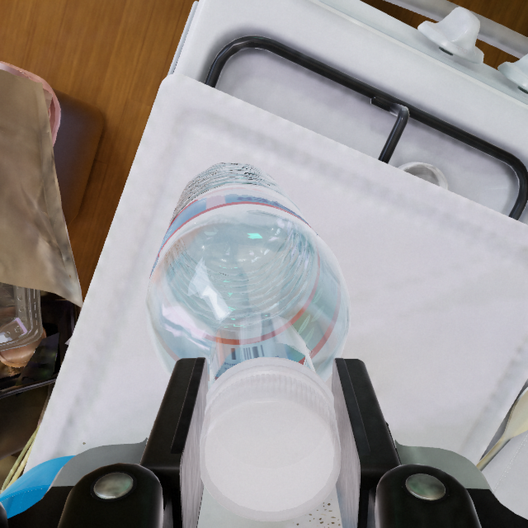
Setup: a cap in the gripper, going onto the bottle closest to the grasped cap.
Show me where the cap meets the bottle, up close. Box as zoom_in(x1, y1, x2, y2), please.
zoom_in(160, 280, 390, 510)
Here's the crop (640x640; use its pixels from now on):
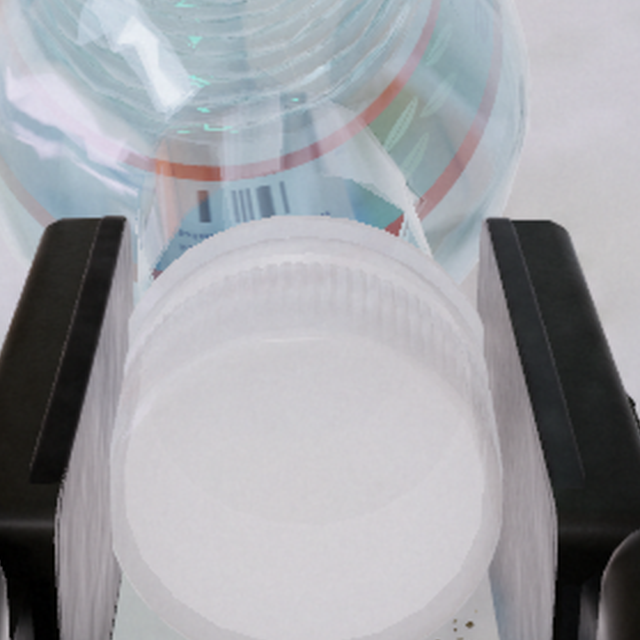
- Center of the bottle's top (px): (291, 311)
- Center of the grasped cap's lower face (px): (305, 387)
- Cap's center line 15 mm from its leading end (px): (303, 513)
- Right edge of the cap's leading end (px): (493, 359)
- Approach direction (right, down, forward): [-0.10, -0.28, 0.96]
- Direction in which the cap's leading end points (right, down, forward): [0.02, -0.27, 0.96]
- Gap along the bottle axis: 9 mm
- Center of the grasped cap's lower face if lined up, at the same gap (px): (302, 369)
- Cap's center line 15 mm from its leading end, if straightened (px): (330, 514)
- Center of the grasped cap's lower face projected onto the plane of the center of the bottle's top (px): (293, 328)

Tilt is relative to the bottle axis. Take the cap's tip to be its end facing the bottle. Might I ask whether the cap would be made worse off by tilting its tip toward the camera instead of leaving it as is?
No

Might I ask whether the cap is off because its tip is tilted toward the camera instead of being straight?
No

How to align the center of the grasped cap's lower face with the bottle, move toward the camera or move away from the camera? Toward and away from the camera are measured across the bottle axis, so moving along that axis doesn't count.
Toward

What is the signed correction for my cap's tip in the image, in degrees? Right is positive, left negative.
-7°
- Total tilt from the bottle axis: 7°
